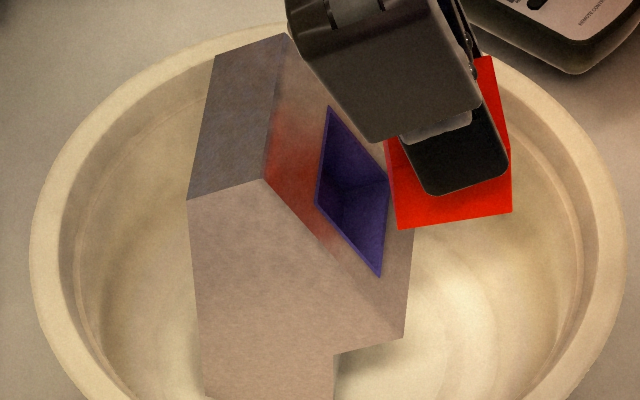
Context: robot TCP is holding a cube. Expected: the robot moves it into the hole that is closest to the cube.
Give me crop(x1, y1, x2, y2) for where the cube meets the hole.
crop(160, 30, 530, 400)
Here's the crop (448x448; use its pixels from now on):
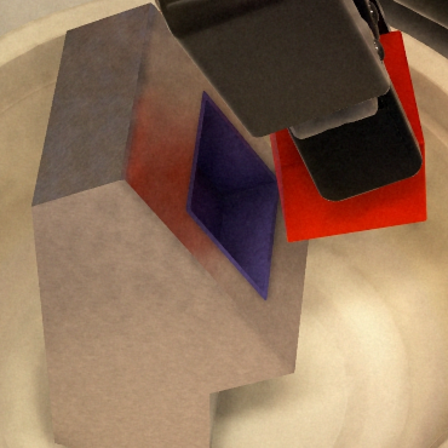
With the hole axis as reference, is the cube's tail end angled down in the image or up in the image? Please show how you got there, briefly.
Leading end at (274, 148)
20 mm back along its center line: (368, 134)
If it were straight, that would be at (358, 123)
The difference has a component of 13.3 px down in the image
At about 4.82 px/mm, that's 13.3 / 4.82 = 2.8 mm
Its tail end leans asin(2.8 / 20) = 8° that way, so its leading end points up in the image
Final answer: down
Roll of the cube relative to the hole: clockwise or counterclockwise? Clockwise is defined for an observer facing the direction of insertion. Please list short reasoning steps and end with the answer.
Across its leading end, its midline runs from (264, 92) to (284, 205)
Matched to the hole, that would run from (265, 99) to (283, 199)
So it's rolled about 9° counterclockwise
Final answer: counterclockwise
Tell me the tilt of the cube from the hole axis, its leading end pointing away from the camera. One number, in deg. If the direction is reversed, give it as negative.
-27
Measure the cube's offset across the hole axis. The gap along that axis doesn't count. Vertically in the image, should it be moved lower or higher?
Lower
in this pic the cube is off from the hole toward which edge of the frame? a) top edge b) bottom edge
a
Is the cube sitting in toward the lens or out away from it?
in
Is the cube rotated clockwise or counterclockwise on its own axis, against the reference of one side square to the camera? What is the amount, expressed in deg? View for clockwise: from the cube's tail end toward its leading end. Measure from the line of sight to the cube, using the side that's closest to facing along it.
35° clockwise
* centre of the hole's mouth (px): (234, 195)
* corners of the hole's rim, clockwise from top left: (206, 98), (276, 183), (263, 292), (189, 209)
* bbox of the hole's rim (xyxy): [189, 98, 276, 292]
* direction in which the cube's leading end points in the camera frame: [-0.99, 0.14, 0.00]
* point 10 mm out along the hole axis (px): (275, 184)
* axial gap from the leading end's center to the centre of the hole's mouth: 13.2 mm
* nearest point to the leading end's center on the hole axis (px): (288, 180)
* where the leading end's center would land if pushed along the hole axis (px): (220, 164)
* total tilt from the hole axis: 28°
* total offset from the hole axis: 7.7 mm
